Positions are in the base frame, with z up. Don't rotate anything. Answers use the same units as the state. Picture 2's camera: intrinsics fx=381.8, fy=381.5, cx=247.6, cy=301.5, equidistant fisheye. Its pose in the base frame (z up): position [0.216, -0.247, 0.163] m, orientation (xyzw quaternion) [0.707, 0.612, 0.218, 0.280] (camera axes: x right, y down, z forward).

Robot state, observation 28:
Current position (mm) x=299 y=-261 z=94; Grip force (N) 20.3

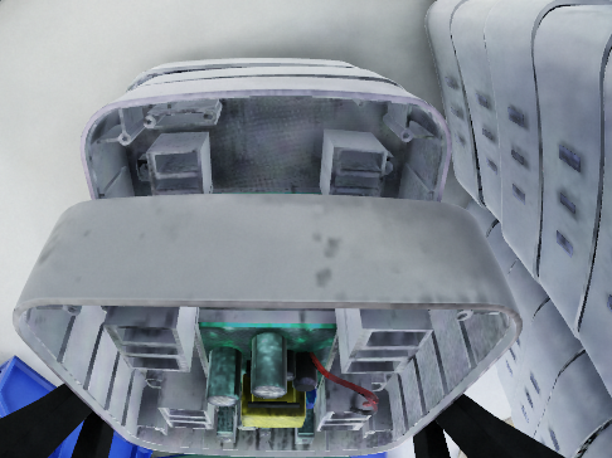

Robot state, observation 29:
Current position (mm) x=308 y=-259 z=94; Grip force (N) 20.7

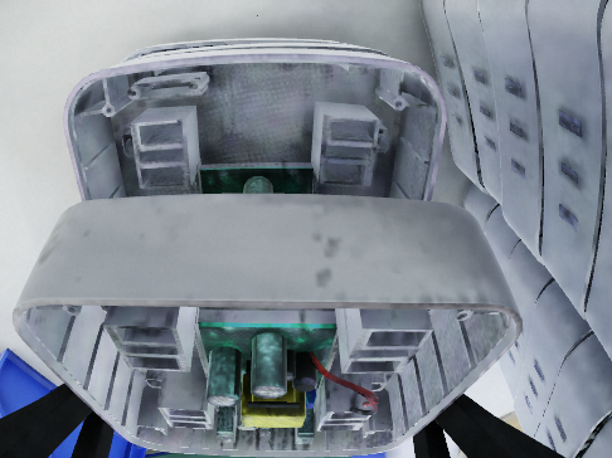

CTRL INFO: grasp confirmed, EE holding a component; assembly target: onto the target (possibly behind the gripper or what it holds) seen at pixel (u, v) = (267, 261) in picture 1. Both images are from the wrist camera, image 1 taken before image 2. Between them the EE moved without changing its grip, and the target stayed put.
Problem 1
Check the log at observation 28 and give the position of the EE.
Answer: x=299 y=-261 z=94
